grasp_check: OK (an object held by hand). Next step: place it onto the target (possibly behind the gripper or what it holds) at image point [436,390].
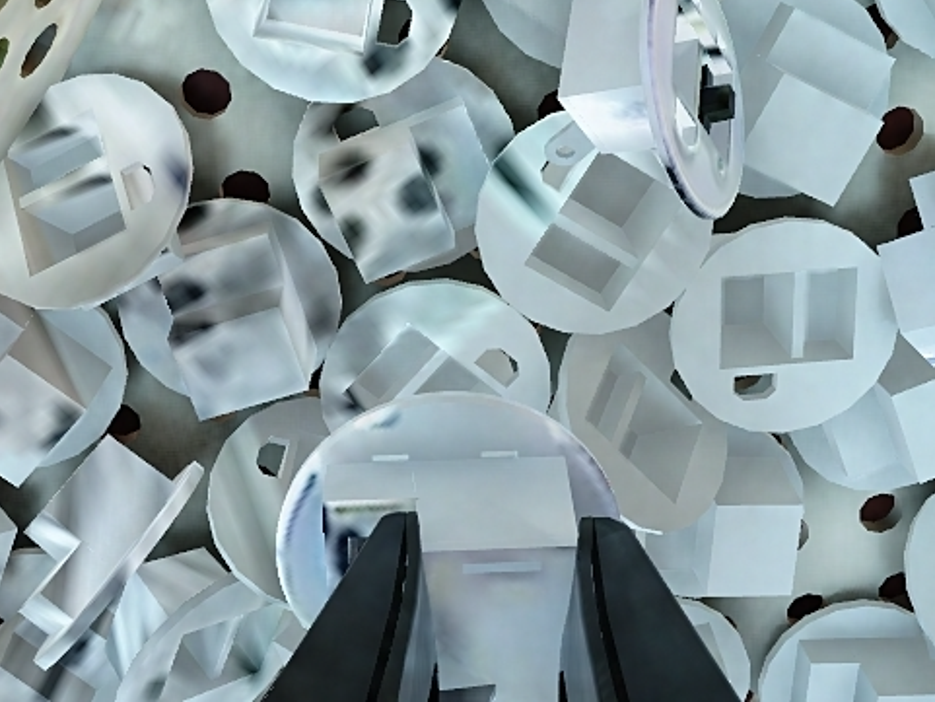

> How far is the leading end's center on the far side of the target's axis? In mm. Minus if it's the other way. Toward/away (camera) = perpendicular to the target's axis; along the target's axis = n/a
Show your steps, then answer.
Leading end at [449, 535], target at [436, 390]
Gap along the axis ≈ 47.2 mm
Pushed straight on, it lands at [429, 327]
Its miss has a component of 63.7 px towards the camera
Scale that way ≈ 6.37 px/mm
Offset = 63.7 / 6.37 = 10.0 mm
=> -10.0

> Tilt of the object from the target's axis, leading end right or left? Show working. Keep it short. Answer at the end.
Leading end at [449, 535]
20 mm back along its center line: [457, 689]
If it were straight, that would be at [463, 688]
The difference has a component of 6.7 px left
At about 12.36 px/mm, that's 6.7 / 12.36 = 0.5 mm
Its tail end leans asin(0.5 / 20) = 1° that way, so its leading end points right
=> right

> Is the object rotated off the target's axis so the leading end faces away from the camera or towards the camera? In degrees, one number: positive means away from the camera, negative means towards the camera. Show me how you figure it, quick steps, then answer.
Leading end at [449, 535]
20 mm back along its center line: [457, 689]
If it were straight, that would be at [463, 688]
The difference has a component of 0.4 px away from the camera
At about 10.17 px/mm, that's 0.4 / 10.17 = 0.0 mm
Its tail end leans asin(0.0 / 20) = 0° that way
=> 0

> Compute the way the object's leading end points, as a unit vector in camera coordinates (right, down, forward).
[-0.03, -0.27, 0.96]
